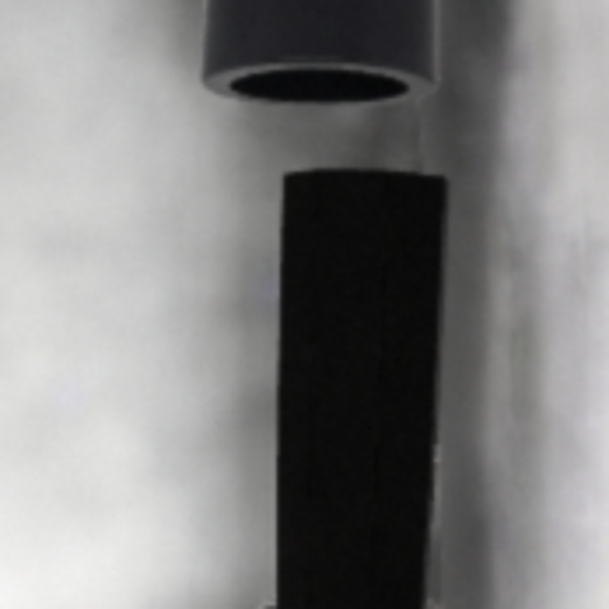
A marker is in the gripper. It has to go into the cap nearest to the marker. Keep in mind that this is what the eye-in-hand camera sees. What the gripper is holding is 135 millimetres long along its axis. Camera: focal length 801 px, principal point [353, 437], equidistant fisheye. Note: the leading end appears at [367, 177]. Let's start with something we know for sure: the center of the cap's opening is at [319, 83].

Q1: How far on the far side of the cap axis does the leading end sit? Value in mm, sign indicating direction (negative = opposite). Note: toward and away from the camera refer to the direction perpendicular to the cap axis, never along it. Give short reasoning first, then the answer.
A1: Leading end at [367, 177], cap at [319, 83]
Gap along the axis ≈ 8.4 mm
Pushed straight in, it lands at [370, 78]
Its miss has a component of 6.0 px closer to the camera
Scale that way ≈ 2.35 px/mm
Offset = 6.0 / 2.35 = 2.6 mm
So: -2.6
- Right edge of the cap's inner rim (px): [410, 85]
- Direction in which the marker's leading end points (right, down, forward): [0.03, -0.97, -0.23]
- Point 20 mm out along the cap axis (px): [315, 314]
